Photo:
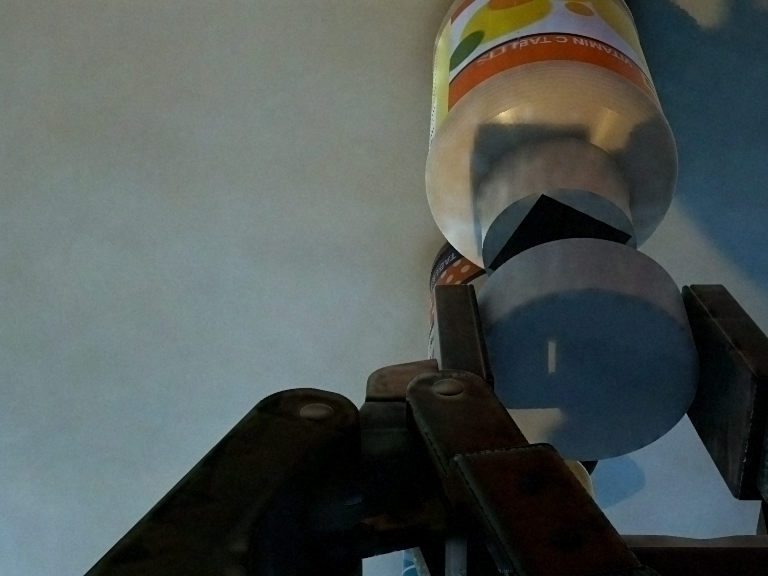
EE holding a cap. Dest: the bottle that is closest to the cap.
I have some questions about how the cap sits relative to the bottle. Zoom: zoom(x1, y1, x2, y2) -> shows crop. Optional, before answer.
zoom(410, 80, 720, 390)
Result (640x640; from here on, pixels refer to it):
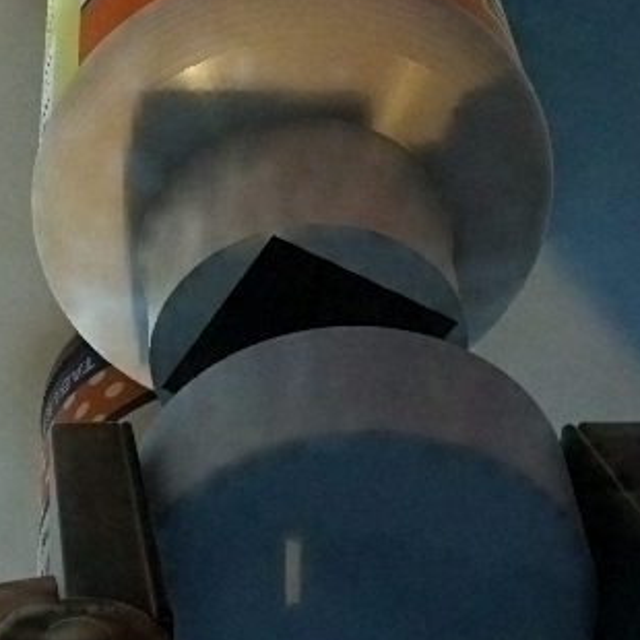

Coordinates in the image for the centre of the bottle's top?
(306, 356)

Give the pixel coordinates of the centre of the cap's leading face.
(343, 510)

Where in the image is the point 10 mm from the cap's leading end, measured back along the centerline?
(350, 581)

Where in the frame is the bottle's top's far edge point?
(322, 475)

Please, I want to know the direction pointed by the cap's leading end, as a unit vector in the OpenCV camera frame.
[0.10, -0.58, 0.81]

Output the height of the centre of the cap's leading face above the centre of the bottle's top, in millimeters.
21

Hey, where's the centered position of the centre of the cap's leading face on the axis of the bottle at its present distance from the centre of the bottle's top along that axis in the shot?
(324, 497)

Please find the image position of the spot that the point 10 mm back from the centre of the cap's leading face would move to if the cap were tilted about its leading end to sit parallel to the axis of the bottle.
(353, 587)

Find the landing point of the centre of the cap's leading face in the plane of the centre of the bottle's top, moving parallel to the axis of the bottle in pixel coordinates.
(323, 368)

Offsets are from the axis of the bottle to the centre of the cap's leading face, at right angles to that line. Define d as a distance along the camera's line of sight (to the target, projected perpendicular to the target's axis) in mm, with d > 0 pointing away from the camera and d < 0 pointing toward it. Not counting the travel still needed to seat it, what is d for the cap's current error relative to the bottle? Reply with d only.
2

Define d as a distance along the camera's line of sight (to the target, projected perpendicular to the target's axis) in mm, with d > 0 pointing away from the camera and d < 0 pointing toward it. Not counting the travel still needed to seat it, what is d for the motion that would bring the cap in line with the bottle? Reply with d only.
-2

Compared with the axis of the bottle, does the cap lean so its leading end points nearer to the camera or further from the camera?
further

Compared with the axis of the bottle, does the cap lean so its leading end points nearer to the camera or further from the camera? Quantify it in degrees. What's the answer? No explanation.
4° further

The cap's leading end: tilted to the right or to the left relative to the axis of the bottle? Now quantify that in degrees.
1° right
